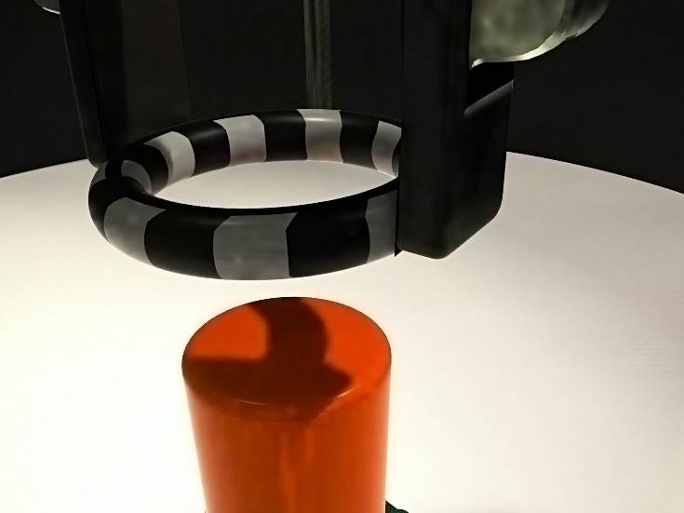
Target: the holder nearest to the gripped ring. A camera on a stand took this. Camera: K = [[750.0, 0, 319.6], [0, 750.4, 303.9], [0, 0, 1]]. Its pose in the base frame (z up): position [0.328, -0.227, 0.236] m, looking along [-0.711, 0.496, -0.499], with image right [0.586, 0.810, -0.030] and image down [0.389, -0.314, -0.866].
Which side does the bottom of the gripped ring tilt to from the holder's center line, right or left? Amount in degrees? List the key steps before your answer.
Bottom at (276, 209)
10 mm back along its center line: (272, 152)
If it were straight, that would be at (272, 152)
The difference has a component of 0.7 px left
At about 6.1 px/mm, that's 0.7 / 6.1 = 0.1 mm
Its top leans asin(0.1 / 10) = 1° that way, so its bottom points right
=> Right, 1 degree

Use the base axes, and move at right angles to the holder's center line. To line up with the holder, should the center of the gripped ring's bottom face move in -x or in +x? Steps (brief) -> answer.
Move right ≈ 0.2 mm, along [0.52, 0.85, 0.00]
Move away from the camera ≈ 2.2 mm, along [-0.85, 0.52, 0.00]
x: 0.2 × 0.52 + 2.2 × -0.85 = -1.8 mm
=> -x

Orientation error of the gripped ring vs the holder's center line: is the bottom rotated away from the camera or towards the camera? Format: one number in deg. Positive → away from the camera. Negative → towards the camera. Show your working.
If it were straight, the gripped ring would be seen about 67° from end-on
It's seen about 68° from end-on
Its top leans 68 - 67 = 1° away from the camera, so its bottom points towards the camera
=> -1

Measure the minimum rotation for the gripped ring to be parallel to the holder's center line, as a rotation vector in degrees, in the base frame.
[0, 1, 0]

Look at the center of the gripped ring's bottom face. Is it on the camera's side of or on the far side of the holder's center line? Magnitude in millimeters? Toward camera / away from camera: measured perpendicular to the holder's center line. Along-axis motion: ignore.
Camera's side, 2.2 mm

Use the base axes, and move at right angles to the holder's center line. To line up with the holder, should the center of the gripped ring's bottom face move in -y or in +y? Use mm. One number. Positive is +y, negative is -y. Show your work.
Move right ≈ 0.2 mm, along [0.52, 0.85, 0.00]
Move away from the camera ≈ 2.2 mm, along [-0.85, 0.52, 0.00]
y: 0.2 × 0.85 + 2.2 × 0.52 = 1.3 mm
=> 1.3

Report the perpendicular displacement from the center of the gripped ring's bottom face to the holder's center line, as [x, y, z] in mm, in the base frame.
[-1.8, 1.3, 0.0]

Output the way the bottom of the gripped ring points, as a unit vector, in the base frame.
[0.01, 0.01, -1.00]

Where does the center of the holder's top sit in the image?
(285, 341)

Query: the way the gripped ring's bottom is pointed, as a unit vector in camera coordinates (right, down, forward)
[0.04, 0.87, 0.49]

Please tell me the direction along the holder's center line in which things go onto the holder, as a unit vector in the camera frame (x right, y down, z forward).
[0.03, 0.87, 0.50]

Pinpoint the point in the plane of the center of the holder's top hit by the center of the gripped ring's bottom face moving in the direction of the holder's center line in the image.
(285, 347)
